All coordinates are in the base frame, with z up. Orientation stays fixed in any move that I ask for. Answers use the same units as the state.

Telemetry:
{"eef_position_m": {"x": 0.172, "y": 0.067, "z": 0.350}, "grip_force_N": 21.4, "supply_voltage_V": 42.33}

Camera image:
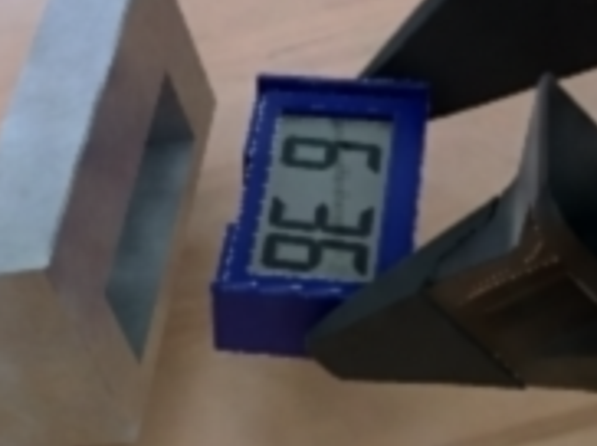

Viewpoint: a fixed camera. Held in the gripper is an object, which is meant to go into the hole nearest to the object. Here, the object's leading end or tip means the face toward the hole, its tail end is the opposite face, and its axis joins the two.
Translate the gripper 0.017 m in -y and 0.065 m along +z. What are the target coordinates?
{"x": 0.172, "y": 0.050, "z": 0.415}
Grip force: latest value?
21.4 N
